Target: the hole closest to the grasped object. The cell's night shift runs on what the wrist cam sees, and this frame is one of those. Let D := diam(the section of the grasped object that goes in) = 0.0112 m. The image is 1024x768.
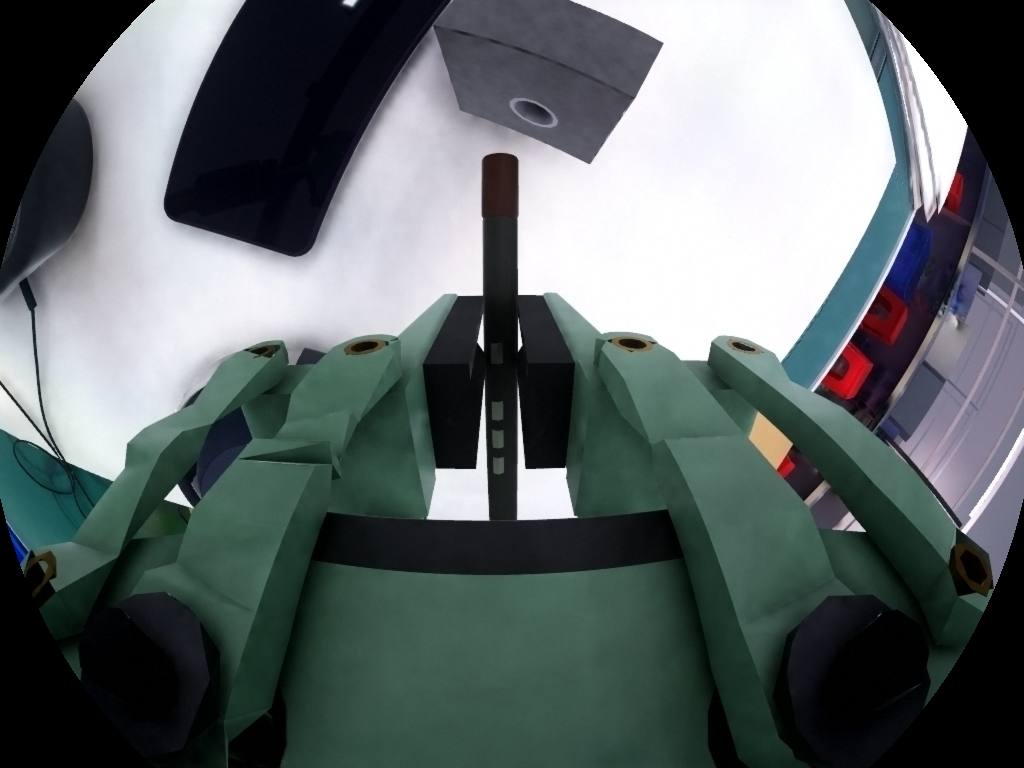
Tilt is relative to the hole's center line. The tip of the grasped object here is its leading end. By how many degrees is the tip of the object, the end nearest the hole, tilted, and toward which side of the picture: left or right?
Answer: 25° to the left
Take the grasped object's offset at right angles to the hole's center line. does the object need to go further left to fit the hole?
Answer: no
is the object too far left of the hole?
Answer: yes
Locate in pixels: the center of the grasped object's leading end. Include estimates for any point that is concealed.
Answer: [500, 157]
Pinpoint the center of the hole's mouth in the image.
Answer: [533, 113]
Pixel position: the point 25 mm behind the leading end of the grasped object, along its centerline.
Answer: [500, 235]
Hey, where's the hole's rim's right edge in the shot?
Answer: [552, 122]
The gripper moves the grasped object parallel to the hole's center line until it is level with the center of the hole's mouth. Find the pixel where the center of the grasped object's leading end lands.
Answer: [527, 110]
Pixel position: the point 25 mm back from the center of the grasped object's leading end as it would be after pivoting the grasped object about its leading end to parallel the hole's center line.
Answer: [463, 228]
